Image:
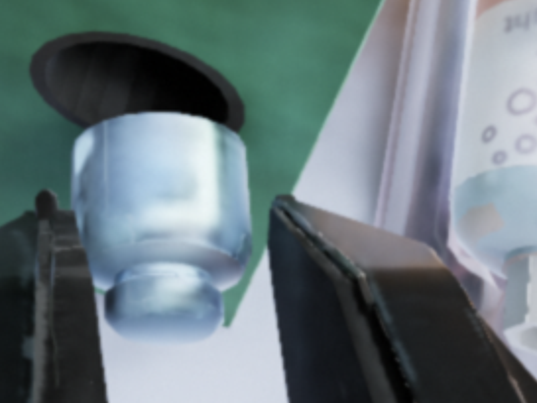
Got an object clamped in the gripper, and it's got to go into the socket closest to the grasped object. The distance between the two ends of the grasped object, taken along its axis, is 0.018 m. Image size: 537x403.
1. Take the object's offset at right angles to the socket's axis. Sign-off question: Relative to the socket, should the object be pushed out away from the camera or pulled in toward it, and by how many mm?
In toward the camera, 2.5 mm

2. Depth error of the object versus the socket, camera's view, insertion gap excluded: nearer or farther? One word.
farther

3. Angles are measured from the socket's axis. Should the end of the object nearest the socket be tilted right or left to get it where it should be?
right

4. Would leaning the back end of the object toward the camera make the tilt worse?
Yes

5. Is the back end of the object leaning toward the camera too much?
Yes

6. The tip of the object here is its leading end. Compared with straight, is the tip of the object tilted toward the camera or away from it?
The tip is tilted 2° away from the camera.

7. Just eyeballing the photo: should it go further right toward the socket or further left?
It should go further left.

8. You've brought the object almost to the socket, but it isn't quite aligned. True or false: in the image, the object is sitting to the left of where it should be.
False
